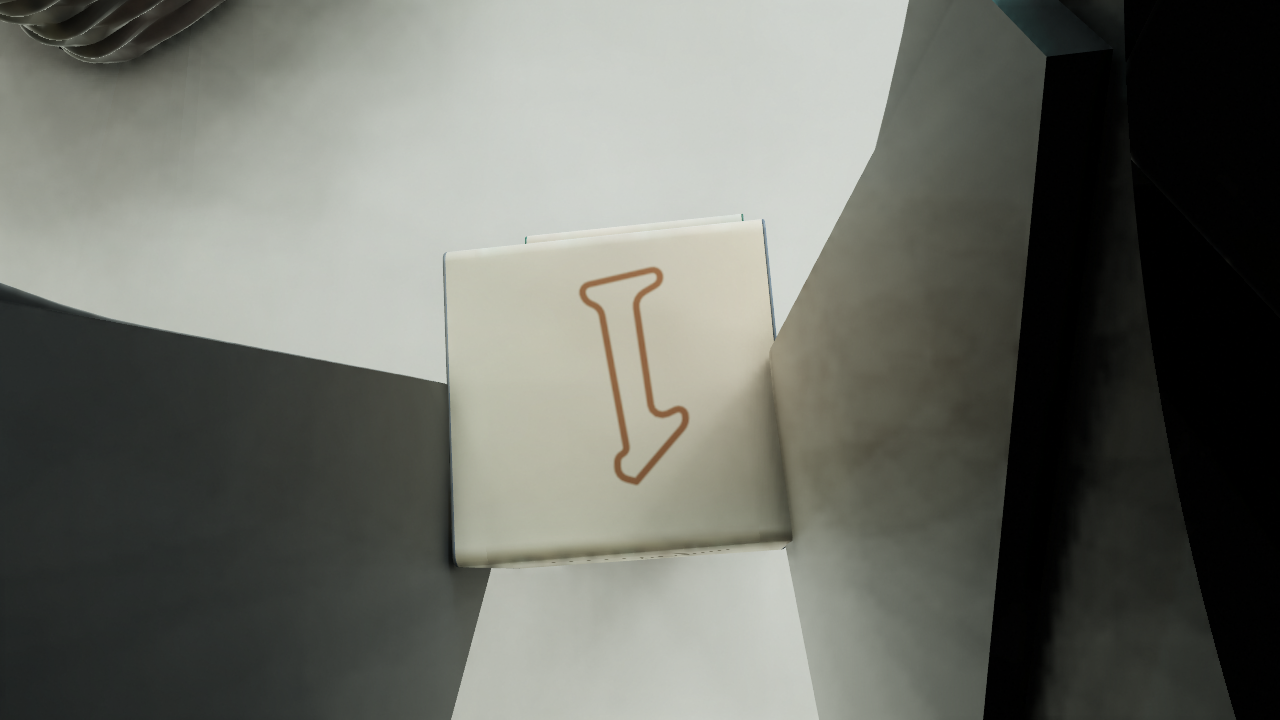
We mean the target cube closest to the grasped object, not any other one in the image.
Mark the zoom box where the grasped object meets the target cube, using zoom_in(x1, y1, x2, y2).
zoom_in(290, 0, 1010, 720)
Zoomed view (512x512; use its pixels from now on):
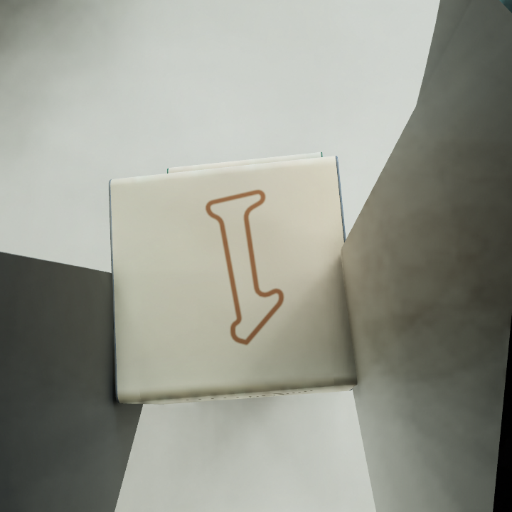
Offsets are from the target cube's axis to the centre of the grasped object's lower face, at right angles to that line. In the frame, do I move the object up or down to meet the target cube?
up
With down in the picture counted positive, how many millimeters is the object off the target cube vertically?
16.1 mm
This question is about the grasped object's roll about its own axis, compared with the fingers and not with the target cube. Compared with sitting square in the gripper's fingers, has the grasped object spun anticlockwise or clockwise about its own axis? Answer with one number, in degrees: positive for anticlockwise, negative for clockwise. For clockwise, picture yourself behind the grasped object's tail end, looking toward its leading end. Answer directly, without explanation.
0
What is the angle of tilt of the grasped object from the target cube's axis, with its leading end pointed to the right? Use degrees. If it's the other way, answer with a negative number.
0
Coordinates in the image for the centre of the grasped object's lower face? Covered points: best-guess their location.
(249, 307)
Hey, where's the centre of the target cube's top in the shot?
(248, 232)
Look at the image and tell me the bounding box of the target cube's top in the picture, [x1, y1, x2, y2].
[165, 149, 337, 317]
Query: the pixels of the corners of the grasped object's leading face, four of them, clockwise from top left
(156, 230), (333, 212), (350, 390), (163, 404)
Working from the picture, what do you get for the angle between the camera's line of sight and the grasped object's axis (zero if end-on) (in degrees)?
10°
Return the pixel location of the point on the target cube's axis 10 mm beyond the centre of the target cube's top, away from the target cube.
(241, 218)
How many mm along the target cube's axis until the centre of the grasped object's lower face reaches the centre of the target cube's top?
12.3 mm
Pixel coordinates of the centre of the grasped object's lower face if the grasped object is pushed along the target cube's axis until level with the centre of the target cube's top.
(257, 317)
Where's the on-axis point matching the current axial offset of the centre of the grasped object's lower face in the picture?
(240, 214)
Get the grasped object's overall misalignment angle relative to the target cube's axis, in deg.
1°
